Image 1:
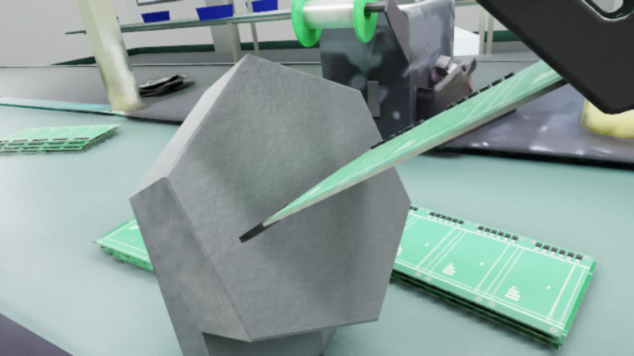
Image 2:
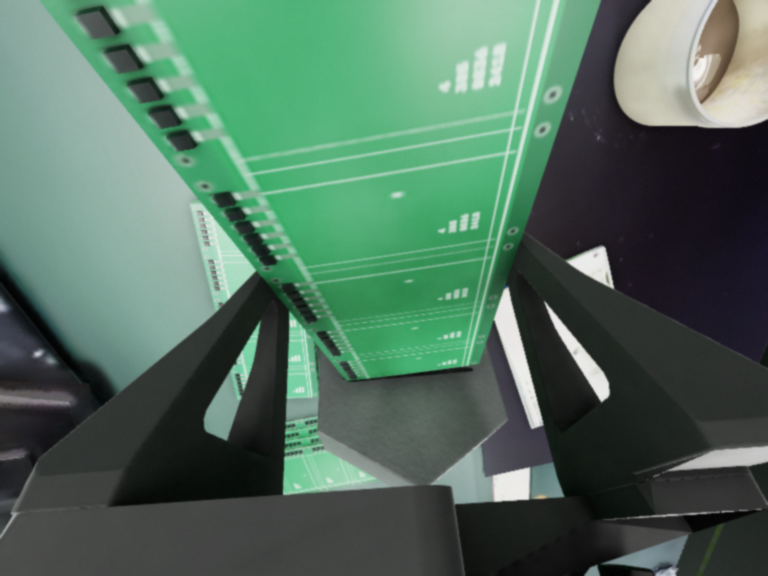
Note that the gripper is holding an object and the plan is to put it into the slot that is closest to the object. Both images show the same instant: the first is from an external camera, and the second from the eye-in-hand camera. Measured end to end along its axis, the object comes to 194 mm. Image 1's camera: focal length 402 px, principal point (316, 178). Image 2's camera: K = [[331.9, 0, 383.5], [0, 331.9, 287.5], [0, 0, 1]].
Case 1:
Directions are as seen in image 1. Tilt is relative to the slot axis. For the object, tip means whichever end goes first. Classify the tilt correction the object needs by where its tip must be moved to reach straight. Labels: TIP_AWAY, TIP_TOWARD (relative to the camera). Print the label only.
TIP_AWAY
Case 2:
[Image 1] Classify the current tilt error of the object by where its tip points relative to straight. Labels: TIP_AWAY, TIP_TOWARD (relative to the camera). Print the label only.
TIP_TOWARD
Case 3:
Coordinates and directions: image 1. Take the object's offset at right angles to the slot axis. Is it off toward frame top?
Yes
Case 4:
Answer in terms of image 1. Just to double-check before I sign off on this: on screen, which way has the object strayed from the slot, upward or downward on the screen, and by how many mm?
Upward, 3 mm
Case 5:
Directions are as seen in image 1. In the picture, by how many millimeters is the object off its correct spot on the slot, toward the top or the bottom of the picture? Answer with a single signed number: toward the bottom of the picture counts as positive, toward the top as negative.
-3 mm
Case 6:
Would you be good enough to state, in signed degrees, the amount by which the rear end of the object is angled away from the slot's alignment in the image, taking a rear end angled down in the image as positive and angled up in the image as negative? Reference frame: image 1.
-7.5°
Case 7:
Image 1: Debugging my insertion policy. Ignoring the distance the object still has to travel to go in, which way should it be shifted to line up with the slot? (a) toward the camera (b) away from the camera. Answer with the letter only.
b
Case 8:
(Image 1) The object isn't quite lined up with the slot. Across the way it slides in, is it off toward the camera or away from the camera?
toward
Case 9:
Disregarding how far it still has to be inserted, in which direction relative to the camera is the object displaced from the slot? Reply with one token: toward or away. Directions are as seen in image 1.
toward
